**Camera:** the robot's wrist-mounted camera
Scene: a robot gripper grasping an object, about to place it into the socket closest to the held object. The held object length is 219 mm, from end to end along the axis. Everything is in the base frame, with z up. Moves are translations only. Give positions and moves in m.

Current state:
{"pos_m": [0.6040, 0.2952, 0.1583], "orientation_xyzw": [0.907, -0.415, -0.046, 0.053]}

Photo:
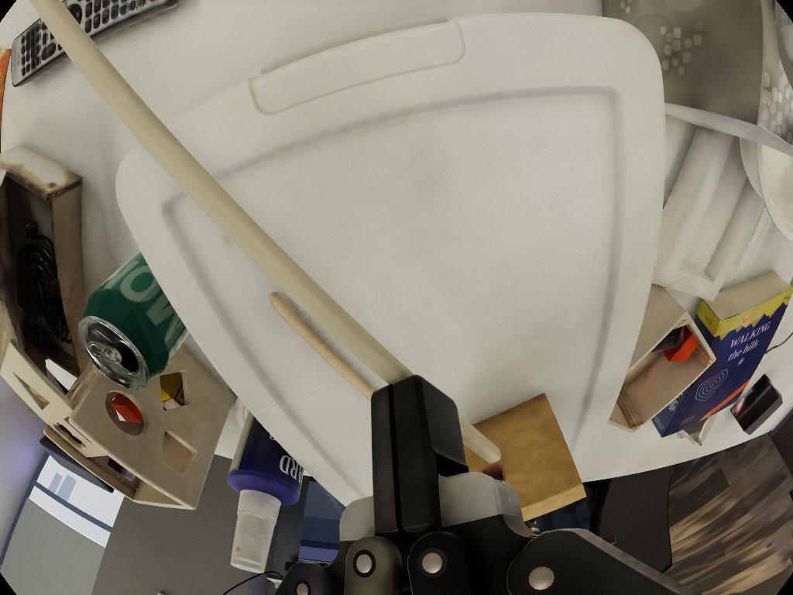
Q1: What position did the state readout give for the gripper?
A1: [0.6040, 0.2952, 0.1583]
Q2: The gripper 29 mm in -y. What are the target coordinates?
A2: [0.6040, 0.2662, 0.1583]
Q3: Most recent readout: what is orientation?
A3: [0.907, -0.415, -0.046, 0.053]
